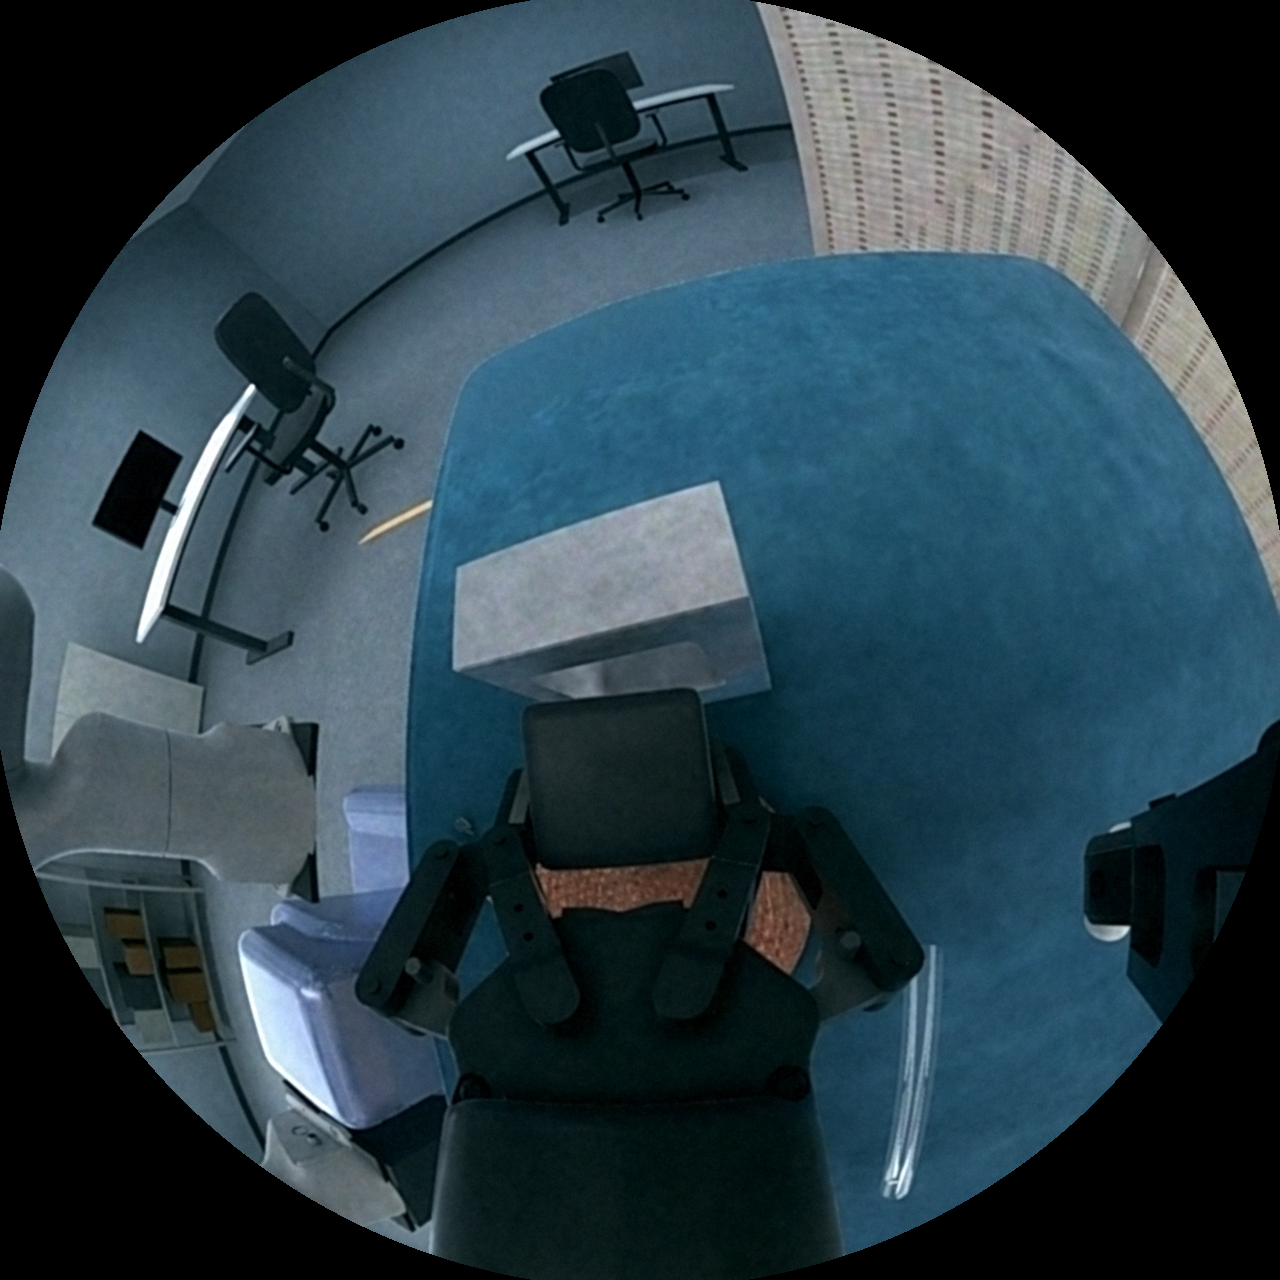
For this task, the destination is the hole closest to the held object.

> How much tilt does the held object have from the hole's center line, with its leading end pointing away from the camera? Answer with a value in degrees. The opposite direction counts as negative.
-6
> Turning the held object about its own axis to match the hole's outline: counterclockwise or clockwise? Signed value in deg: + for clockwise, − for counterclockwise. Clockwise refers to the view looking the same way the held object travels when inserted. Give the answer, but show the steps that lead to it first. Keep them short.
Across its leading end, its midline runs from x=546, y=711 to x=688, y=692
Matched to the hole, that would run from x=553, y=712 to x=687, y=689
So it's rolled about 16° clockwise
Final answer: -16
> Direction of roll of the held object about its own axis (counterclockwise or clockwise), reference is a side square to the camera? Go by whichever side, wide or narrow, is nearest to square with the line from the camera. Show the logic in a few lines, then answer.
Across its leading end, its midline runs from x=546, y=711 to x=688, y=692
Square to the camera, that would run from x=544, y=710 to x=688, y=692
So it's rolled about 5° counterclockwise
Final answer: counterclockwise
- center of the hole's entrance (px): x=638, y=682
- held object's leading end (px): x=616, y=702
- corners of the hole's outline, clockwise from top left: x=522, y=678, x=694, y=639, x=727, y=684, x=603, y=709
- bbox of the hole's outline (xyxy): [522, 639, 727, 709]
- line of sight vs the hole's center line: 75°
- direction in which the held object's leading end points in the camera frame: [-0.13, -0.96, 0.25]
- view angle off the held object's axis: 83°
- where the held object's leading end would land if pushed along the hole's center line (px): x=614, y=685
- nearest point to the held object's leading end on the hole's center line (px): x=640, y=699
